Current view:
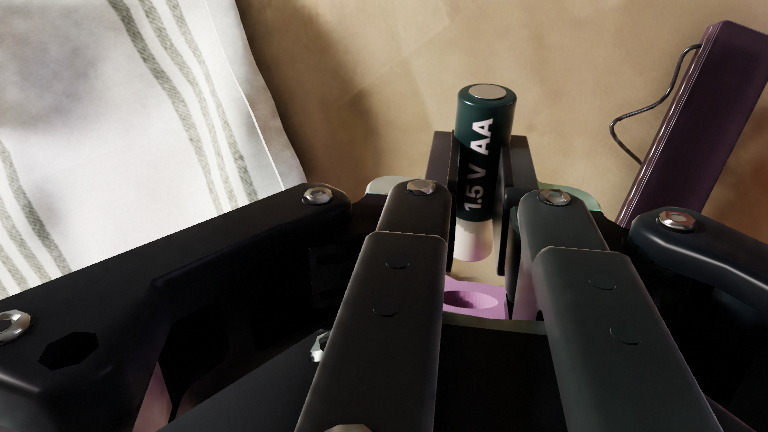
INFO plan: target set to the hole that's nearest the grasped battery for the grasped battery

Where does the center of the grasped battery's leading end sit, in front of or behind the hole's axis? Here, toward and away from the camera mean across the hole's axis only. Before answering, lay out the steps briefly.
Leading end at [467, 250], hole at [466, 299]
Gap along the axis ≈ 16.5 mm
Pushed straight in, it lands at [464, 303]
Its miss has a component of 4.6 px toward the viewer
Scale that way ≈ 0.91 px/mm
Offset = 4.6 / 0.91 = 5.1 mm
Final answer: in front
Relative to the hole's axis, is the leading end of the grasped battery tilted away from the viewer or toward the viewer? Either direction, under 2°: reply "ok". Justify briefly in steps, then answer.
If it were straight, the grasped battery would be seen about 80° from end-on
It's seen about 50° from end-on
Its tail end leans 80 - 50 = 30° toward the viewer, so its leading end points away from the viewer
Final answer: away
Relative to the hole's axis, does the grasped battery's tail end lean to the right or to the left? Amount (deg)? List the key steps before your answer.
Leading end at [467, 250]
50 mm back along its center line: [487, 92]
If it were straight, that would be at [478, 81]
The difference has a component of 8.7 px to the right
At about 3.83 px/mm, that's 8.7 / 3.83 = 2.3 mm
Its tail end leans asin(2.3 / 50) = 3° that way, so its leading end points to the left
Final answer: right, 3°
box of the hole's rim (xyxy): [435, 290, 497, 308]
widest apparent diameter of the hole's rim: 63 px
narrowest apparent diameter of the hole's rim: 17 px
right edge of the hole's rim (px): [497, 302]
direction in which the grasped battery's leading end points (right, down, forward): [0.01, 0.80, 0.59]
